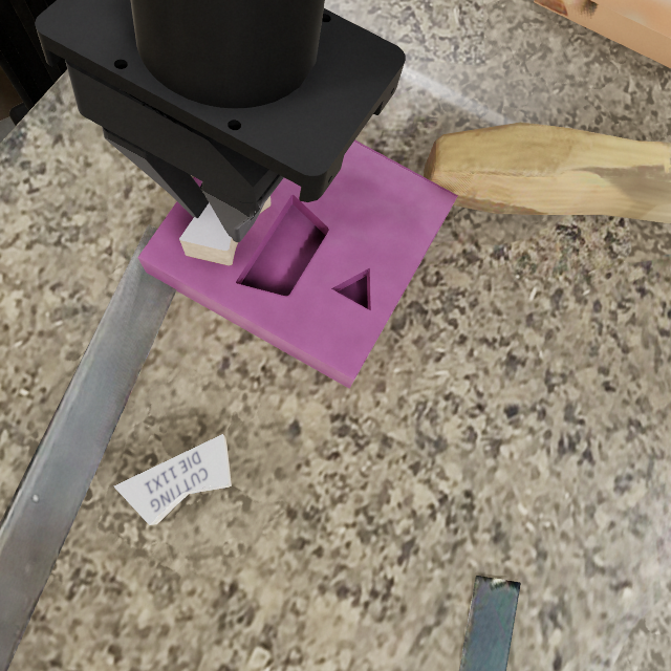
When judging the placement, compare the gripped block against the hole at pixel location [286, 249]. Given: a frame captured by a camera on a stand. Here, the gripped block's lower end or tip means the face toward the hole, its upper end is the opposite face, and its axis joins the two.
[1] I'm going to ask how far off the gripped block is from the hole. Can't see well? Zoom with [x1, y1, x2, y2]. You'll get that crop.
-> [90, 50, 410, 370]
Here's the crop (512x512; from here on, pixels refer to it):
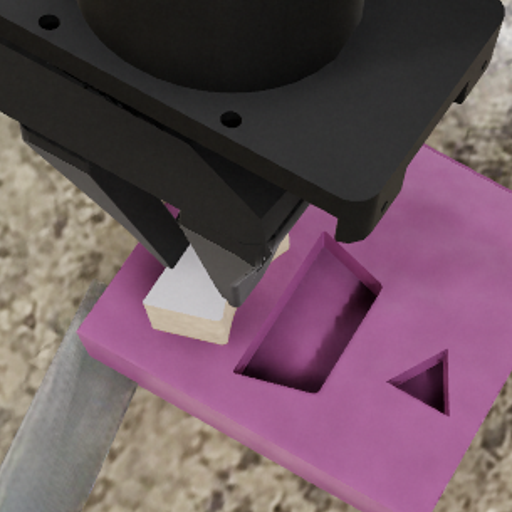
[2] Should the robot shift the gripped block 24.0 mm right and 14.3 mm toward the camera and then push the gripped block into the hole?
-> Yes. It's already straight, so go ahead.
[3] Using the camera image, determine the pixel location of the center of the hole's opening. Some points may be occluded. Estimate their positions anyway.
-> [314, 319]
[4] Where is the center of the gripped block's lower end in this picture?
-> [228, 278]
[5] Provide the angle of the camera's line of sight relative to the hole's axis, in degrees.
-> 22°
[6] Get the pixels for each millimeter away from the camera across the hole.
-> 3.2
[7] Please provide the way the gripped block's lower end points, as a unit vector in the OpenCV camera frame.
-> [-0.06, 0.27, 0.96]
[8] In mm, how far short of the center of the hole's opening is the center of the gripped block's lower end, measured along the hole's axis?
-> 1.0 mm
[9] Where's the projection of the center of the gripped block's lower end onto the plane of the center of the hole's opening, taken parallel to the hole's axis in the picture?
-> [228, 279]
